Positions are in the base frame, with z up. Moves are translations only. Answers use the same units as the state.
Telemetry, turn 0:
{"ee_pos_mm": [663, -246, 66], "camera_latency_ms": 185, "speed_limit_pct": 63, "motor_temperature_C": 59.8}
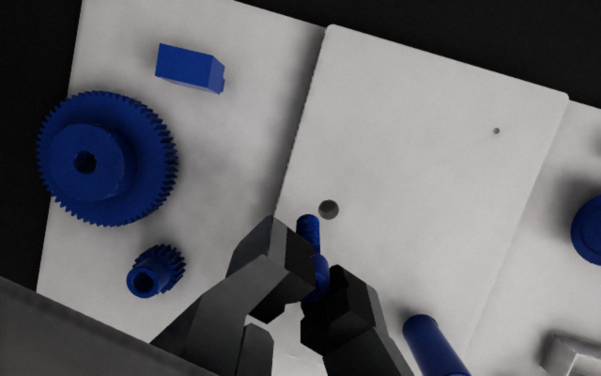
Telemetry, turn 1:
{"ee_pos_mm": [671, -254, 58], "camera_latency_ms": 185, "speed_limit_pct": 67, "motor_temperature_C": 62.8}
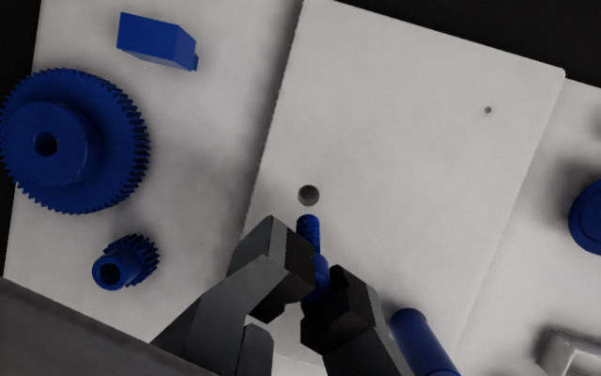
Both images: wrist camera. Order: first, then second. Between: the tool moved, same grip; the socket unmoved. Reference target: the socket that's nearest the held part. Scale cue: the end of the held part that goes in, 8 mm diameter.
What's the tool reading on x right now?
671

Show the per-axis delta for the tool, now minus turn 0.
[8, -8, -8]
